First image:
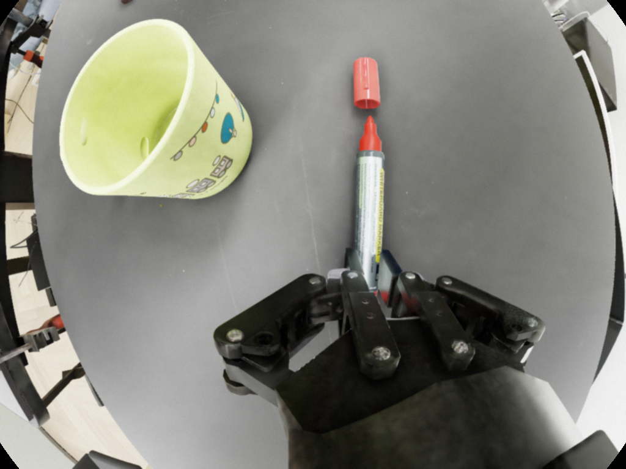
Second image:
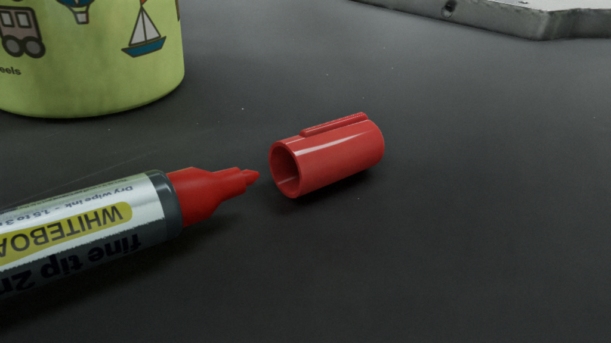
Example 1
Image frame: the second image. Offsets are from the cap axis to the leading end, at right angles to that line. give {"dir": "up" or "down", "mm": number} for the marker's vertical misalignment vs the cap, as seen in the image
{"dir": "up", "mm": 1.4}
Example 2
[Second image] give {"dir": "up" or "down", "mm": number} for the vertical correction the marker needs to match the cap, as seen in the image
{"dir": "down", "mm": 1.4}
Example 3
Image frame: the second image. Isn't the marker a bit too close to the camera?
Yes
